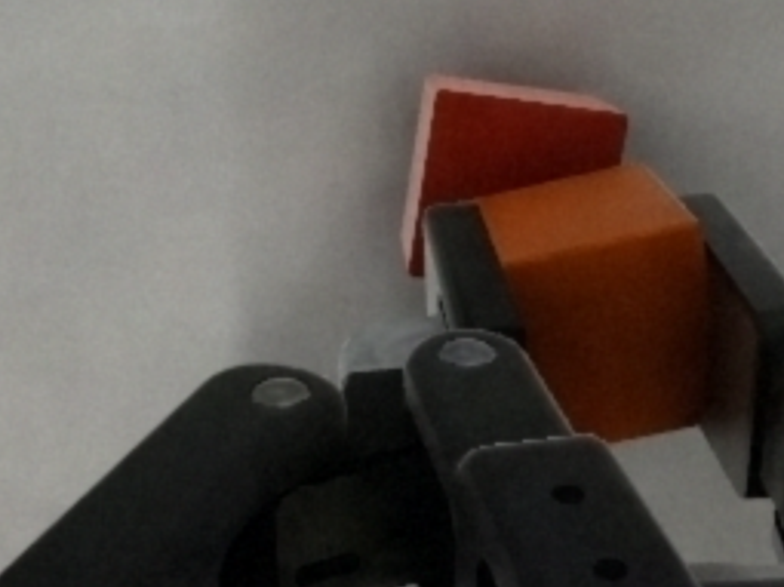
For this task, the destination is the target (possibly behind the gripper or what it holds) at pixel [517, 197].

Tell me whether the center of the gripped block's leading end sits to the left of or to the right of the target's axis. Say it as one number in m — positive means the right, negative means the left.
0.006

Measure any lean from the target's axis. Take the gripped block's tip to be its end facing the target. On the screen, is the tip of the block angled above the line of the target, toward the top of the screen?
Yes

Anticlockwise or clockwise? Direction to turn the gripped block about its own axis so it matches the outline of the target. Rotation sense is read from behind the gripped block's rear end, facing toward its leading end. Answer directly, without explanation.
clockwise

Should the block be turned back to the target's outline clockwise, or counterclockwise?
clockwise

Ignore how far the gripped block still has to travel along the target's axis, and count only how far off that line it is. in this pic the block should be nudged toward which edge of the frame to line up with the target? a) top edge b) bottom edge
a

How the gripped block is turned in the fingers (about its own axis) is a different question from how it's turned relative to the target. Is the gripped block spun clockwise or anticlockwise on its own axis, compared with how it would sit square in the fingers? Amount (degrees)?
11° anticlockwise

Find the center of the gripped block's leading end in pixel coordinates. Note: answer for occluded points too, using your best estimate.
(560, 271)

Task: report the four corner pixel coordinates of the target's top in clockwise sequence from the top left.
(435, 87), (632, 113), (596, 304), (406, 278)

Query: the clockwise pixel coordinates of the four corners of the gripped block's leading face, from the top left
(446, 203), (643, 158), (669, 336), (481, 377)

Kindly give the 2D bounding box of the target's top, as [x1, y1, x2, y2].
[406, 87, 632, 304]

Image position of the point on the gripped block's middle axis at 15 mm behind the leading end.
(584, 314)

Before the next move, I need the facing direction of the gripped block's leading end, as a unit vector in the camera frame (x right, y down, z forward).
[0.00, -0.37, 0.93]

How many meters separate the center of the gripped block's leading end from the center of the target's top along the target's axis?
Unclear when looking along the axis: roughly 0.000 to 0.017 m. A look from the side would help.

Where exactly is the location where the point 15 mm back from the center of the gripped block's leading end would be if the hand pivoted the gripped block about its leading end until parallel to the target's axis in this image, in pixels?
(579, 299)

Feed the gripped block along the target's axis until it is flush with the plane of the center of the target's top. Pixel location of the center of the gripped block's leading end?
(556, 266)

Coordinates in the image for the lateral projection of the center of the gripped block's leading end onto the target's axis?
(520, 202)
